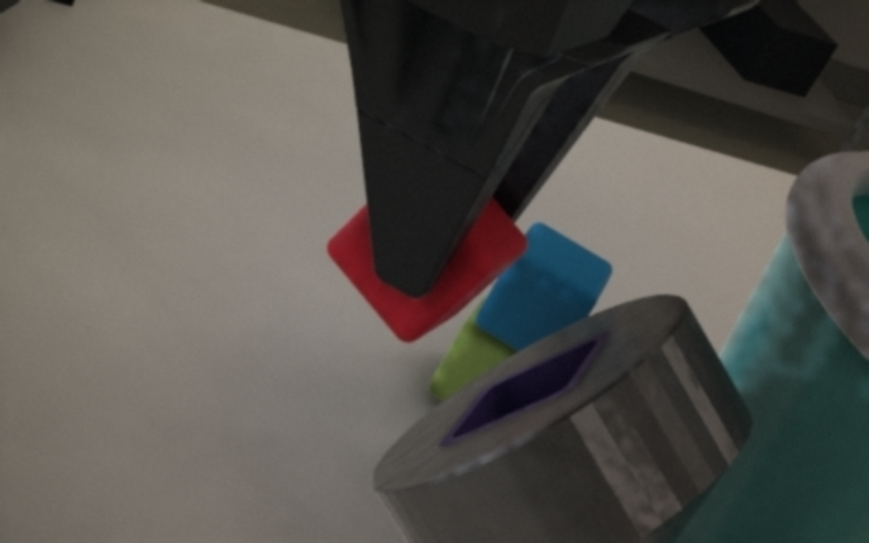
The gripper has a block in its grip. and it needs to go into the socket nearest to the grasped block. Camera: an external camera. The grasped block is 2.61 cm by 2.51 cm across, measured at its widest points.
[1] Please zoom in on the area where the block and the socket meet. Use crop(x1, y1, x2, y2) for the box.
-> crop(310, 210, 600, 500)
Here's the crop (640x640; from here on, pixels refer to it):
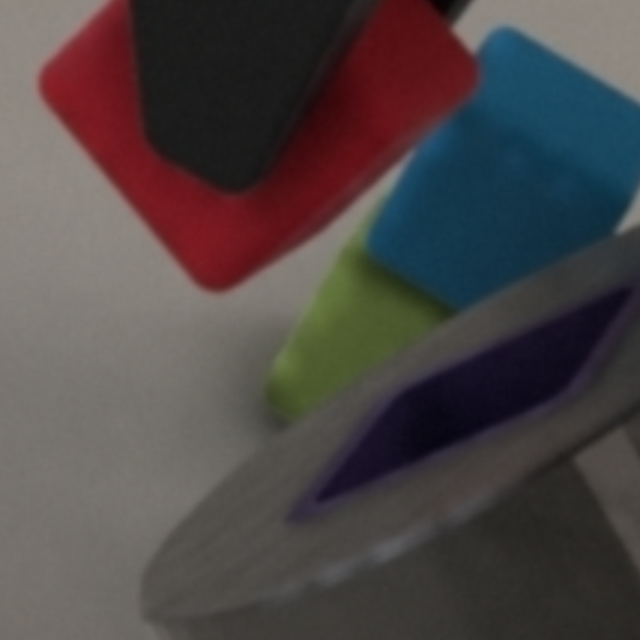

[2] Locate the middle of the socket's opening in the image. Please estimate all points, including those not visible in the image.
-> (476,393)

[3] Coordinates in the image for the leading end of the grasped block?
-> (354,191)

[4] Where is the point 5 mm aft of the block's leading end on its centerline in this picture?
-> (319,148)

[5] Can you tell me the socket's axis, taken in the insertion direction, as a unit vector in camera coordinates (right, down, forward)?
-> [0.51, 0.85, 0.13]

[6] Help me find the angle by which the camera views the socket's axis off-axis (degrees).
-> 77.4

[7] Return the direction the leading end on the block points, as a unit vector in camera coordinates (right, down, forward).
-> [0.64, 0.76, -0.10]

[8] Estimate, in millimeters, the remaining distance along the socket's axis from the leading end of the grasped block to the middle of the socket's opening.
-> 22 mm

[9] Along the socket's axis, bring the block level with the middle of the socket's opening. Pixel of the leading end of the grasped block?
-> (474,393)

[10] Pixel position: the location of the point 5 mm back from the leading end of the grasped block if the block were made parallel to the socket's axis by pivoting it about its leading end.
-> (326,143)

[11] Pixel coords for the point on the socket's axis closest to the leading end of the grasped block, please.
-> (356,190)

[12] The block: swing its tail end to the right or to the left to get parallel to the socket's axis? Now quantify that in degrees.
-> 9.3° right

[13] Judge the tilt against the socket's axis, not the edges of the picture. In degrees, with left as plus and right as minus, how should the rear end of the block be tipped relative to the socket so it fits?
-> -9.3°

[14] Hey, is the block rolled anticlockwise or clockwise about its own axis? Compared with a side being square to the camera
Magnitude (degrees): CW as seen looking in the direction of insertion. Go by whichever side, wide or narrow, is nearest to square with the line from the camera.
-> 26.4° clockwise

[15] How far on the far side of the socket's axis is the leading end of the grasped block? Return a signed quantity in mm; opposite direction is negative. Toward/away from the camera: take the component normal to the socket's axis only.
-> 0

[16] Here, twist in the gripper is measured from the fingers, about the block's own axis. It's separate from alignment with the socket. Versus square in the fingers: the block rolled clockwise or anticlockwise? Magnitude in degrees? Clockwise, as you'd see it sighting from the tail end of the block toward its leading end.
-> 1.2° anticlockwise

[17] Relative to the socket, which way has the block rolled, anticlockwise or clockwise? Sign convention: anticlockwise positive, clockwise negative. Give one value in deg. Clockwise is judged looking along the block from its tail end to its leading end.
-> 1.3

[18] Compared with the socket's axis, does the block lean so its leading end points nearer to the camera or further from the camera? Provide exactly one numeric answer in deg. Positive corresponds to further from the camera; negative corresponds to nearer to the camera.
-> -13.1

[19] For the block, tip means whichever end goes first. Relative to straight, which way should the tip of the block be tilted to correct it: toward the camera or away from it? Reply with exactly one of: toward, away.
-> away

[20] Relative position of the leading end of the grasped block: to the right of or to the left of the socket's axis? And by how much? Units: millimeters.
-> 0 mm
